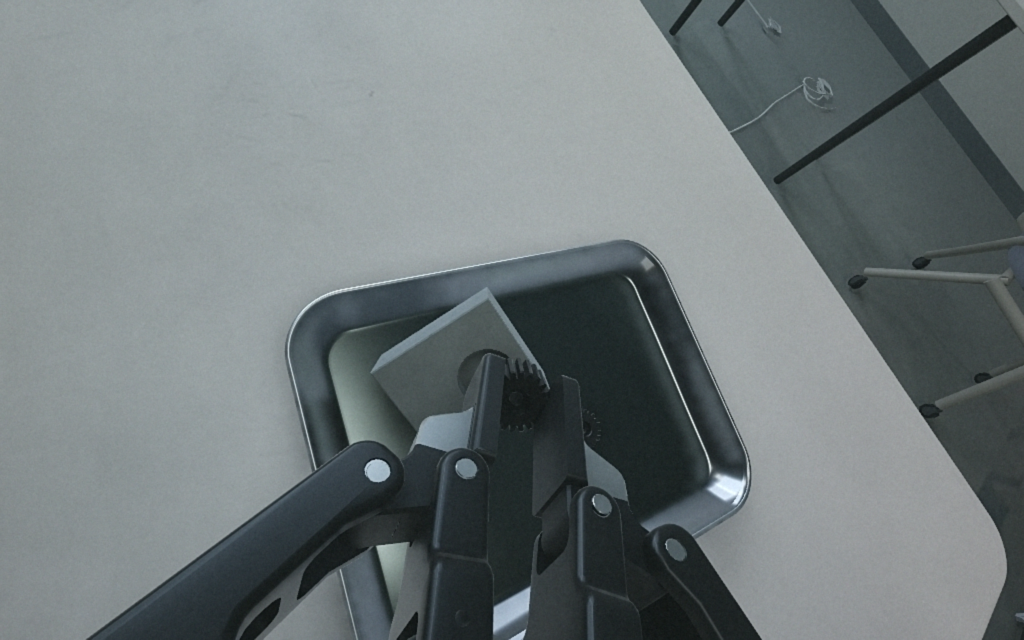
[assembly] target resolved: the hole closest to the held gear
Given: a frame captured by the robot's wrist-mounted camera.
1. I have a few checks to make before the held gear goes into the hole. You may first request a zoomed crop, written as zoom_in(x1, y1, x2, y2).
zoom_in(390, 240, 590, 440)
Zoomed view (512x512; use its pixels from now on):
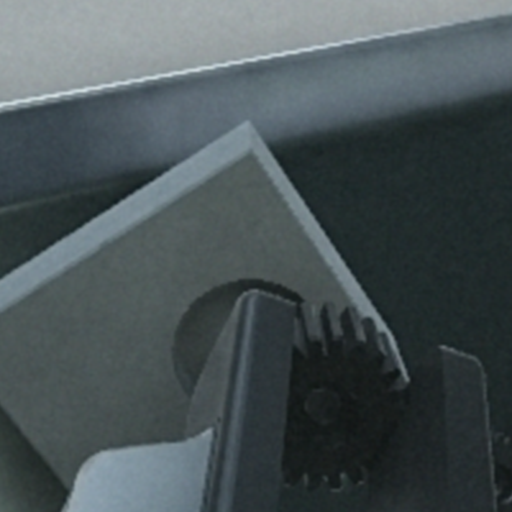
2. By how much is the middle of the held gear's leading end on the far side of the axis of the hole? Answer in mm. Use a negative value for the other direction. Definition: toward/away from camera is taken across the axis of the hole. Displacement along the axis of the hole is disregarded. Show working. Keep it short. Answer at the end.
Leading end at (317, 375), hole at (249, 352)
Gap along the axis ≈ 22.0 mm
Pushed straight in, it lands at (306, 316)
Its miss has a component of 29.7 px closer to the camera
Scale that way ≈ 6.12 px/mm
Offset = 29.7 / 6.12 = 4.9 mm
Answer: -4.9
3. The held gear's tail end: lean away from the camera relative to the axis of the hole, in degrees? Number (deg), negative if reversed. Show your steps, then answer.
If it were straight, the held gear would be seen about 24° from end-on
It's seen about 26° from end-on
Its tail end leans 26 - 24 = 2° farther from the camera, so its leading end points closer to the camera
Answer: 2
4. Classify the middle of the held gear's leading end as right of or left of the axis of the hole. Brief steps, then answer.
Leading end at (317, 375), hole at (249, 352)
Gap along the axis ≈ 22.0 mm
Pushed straight in, it lands at (306, 316)
Its miss has a component of 60.0 px right
Scale that way ≈ 6.56 px/mm
Offset = 60.0 / 6.56 = 9.1 mm
Answer: Right
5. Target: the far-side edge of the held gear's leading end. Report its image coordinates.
(324, 447)
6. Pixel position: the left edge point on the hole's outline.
(172, 361)
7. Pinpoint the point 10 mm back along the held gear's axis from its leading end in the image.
(323, 410)
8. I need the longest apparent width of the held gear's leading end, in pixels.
163 px
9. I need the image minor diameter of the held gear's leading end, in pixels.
146 px
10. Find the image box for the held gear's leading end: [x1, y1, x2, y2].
[235, 299, 397, 447]
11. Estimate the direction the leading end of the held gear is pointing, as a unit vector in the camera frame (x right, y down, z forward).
[-0.08, -0.30, 0.95]
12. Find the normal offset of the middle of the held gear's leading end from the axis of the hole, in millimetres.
10.4 mm
